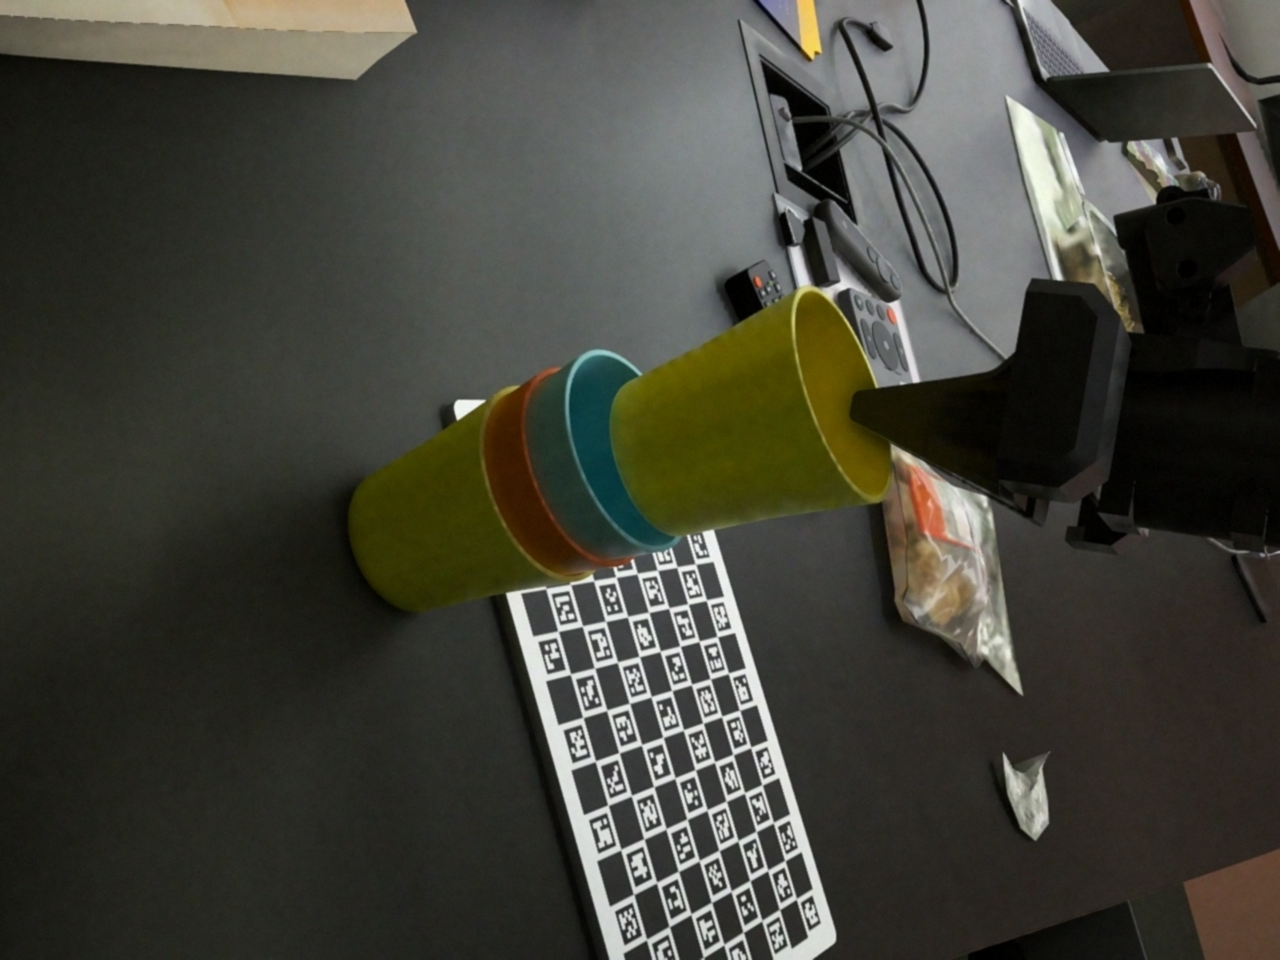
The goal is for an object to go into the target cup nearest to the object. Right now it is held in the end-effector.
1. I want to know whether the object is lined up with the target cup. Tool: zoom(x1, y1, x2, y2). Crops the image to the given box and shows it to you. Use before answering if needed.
zoom(400, 240, 870, 710)
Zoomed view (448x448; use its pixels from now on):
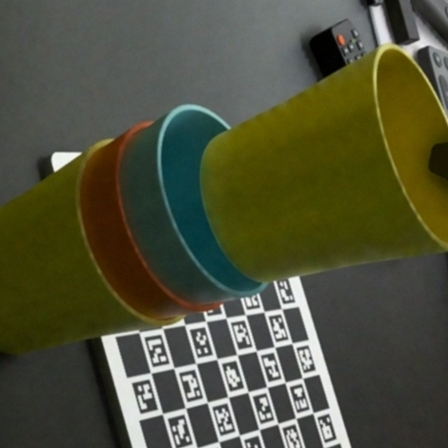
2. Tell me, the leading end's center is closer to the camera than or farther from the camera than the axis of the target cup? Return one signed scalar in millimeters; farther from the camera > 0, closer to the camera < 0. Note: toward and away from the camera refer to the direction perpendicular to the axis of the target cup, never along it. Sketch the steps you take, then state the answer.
Leading end at (236, 211), target cup at (220, 199)
Gap along the axis ≈ 3.2 mm
Pushed straight in, it lands at (229, 213)
Its miss has a component of 3.6 px farther from the camera
Scale that way ≈ 1.27 px/mm
Offset = 3.6 / 1.27 = 2.8 mm
Answer: 2.8
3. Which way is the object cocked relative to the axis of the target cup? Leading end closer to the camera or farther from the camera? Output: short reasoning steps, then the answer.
If it were straight, the object would be seen about 61° from end-on
It's seen about 64° from end-on
Its back end leans 64 - 61 = 3° farther from the camera, so its leading end points closer to the camera
Answer: closer
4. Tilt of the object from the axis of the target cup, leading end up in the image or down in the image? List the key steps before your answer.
Leading end at (236, 211)
50 mm back along its center line: (350, 171)
If it were straight, that would be at (346, 168)
The difference has a component of 5.0 px down in the image
At about 2.7 px/mm, that's 5.0 / 2.7 = 1.9 mm
Its back end leans asin(1.9 / 50) = 2° that way, so its leading end points up in the image
Answer: up
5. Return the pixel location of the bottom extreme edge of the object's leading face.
(260, 280)
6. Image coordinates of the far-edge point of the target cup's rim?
(262, 183)
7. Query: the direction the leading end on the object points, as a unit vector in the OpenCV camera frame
[-0.85, 0.29, 0.44]
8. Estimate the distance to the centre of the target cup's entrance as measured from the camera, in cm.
55.9 cm
